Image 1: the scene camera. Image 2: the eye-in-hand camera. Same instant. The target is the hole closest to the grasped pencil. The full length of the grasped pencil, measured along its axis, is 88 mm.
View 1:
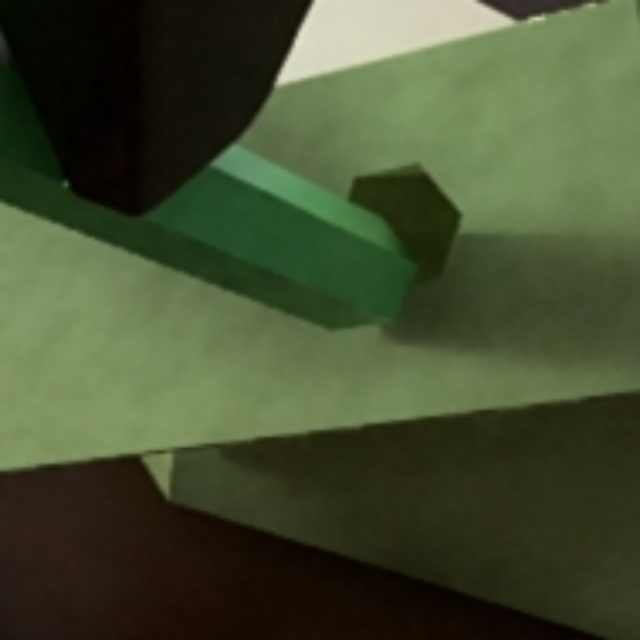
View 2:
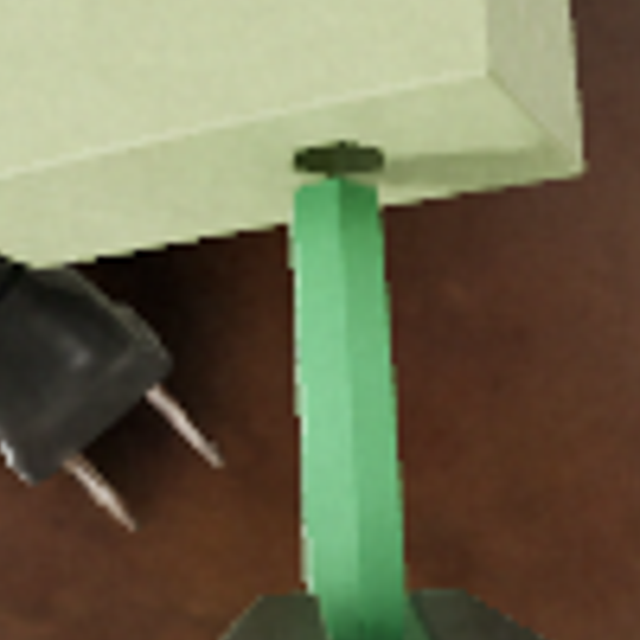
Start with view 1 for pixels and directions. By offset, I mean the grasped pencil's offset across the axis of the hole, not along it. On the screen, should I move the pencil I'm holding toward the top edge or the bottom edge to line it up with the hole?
top
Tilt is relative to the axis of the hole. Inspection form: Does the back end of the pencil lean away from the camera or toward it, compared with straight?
The back end leans 6.0° toward the camera.
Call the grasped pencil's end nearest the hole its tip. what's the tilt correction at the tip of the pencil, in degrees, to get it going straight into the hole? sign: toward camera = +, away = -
+6.0°
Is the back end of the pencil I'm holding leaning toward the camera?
Yes.
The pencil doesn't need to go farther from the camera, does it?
No, it doesn't.
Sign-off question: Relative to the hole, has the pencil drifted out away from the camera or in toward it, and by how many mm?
Out away from the camera, 1.6 mm
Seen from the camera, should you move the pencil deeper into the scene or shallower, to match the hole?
Shallower
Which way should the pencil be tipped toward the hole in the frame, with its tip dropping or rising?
rising
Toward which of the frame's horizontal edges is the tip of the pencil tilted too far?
Toward the bottom edge
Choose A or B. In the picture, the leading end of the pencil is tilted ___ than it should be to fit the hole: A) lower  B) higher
A
